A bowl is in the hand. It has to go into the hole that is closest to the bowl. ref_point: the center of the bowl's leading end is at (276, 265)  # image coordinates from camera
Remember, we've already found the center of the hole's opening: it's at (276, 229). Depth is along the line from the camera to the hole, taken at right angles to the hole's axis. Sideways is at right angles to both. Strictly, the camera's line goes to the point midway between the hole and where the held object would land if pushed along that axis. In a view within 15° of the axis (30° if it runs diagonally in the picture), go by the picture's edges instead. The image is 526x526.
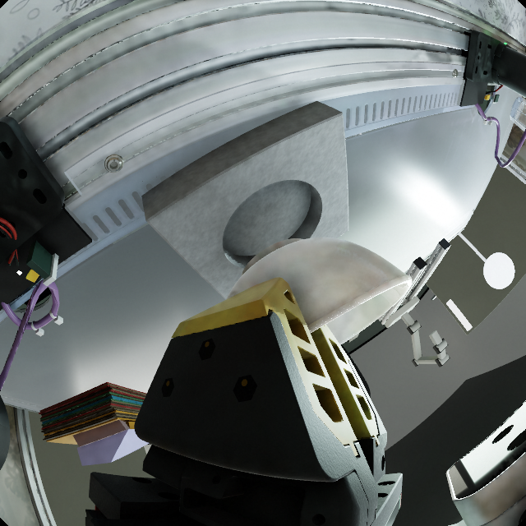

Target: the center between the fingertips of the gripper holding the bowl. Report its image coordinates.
(278, 285)
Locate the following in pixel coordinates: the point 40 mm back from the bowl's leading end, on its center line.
(308, 318)
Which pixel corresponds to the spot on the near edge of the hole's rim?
(252, 194)
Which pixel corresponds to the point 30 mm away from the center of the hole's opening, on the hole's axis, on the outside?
(296, 256)
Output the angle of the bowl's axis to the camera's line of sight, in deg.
62.6°
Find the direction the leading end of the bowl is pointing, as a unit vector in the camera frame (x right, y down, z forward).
[-0.42, -0.76, 0.49]
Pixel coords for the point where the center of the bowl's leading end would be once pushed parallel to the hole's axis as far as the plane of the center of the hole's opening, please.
(253, 230)
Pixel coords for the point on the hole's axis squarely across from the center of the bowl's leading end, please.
(300, 261)
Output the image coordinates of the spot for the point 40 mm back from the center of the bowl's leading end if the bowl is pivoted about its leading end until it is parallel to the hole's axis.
(310, 315)
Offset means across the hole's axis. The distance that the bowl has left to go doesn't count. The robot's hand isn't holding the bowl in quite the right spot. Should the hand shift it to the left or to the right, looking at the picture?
It should shift it to the right.
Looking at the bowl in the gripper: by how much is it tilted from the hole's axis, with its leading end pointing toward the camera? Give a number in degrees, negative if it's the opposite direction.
4.4
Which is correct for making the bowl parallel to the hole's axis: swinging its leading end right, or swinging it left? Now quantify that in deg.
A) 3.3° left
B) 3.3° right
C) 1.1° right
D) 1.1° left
A
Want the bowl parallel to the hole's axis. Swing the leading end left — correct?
yes
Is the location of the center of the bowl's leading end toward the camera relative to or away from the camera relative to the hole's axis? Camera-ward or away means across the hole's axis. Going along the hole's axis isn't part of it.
toward
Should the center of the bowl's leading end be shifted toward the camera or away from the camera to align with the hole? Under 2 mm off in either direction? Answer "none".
away
